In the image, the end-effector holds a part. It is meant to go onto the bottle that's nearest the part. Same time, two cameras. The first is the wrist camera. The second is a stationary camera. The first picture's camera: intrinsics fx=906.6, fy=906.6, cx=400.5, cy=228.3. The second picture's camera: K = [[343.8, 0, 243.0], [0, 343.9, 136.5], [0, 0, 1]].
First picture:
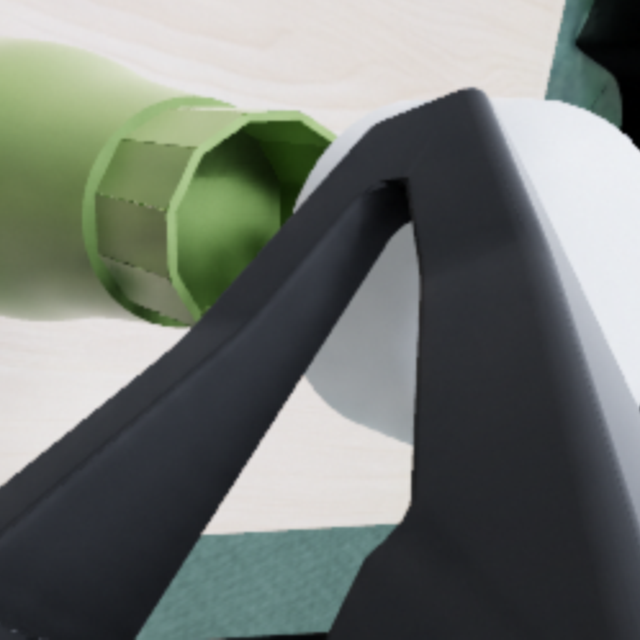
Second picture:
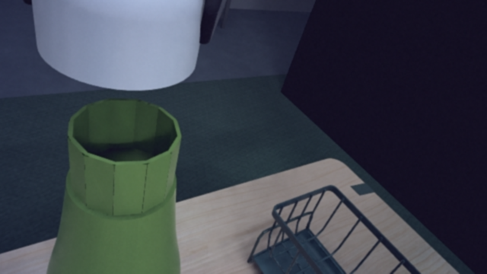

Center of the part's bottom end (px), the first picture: [417, 265]
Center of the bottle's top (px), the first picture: [276, 230]
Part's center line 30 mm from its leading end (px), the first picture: [608, 304]
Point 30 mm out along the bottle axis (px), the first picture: [406, 260]
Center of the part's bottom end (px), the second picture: [122, 49]
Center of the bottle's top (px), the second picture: [127, 127]
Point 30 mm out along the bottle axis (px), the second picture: [131, 48]
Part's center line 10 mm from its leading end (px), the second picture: [123, 16]
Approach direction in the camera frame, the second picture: [-0.24, 0.77, 0.59]
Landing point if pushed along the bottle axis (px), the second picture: [119, 128]
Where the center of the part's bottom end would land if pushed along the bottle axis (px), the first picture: [289, 236]
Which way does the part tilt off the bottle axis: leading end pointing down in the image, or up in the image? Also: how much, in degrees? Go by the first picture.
Down, 1°
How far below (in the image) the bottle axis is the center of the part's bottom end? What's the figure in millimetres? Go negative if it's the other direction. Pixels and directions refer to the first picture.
0
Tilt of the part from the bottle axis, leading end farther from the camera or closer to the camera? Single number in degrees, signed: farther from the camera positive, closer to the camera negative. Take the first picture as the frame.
0
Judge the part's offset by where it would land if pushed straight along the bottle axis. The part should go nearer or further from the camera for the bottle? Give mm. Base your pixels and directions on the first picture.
Nearer, 2 mm.
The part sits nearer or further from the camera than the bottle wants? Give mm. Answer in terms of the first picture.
Further, 2 mm.
